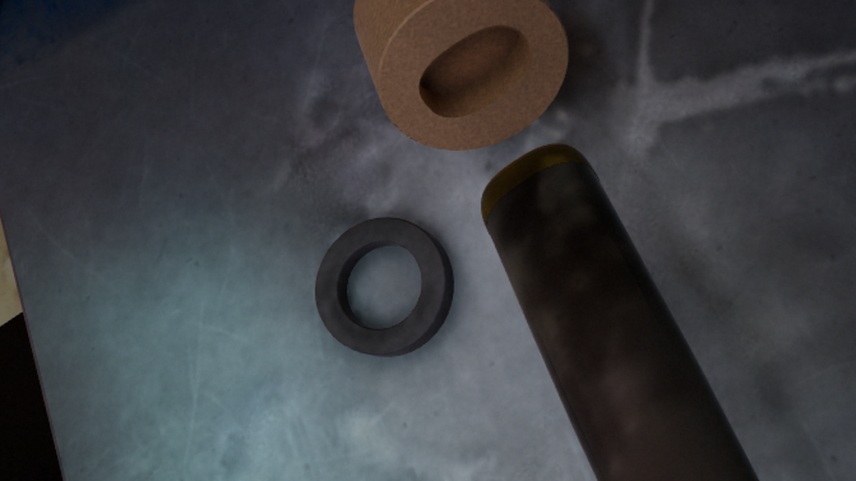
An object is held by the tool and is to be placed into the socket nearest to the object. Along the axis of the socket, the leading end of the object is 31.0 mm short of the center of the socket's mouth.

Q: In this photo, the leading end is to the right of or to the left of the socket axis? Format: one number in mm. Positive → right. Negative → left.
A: 0.1
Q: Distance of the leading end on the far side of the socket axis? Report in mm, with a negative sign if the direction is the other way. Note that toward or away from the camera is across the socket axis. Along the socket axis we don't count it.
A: 15.0
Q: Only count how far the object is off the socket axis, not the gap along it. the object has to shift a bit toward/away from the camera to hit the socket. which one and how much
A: toward, 15.0 mm
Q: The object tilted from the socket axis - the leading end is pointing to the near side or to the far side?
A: Far side
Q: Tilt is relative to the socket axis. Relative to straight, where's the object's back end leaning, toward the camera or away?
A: It's leaning toward the camera.
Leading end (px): x=531, y=181
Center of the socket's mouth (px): x=476, y=72
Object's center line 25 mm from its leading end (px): x=561, y=241
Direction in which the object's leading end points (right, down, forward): [-0.31, -0.58, 0.76]
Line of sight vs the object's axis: 39°
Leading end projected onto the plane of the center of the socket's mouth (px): x=496, y=111
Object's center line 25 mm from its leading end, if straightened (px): x=564, y=247
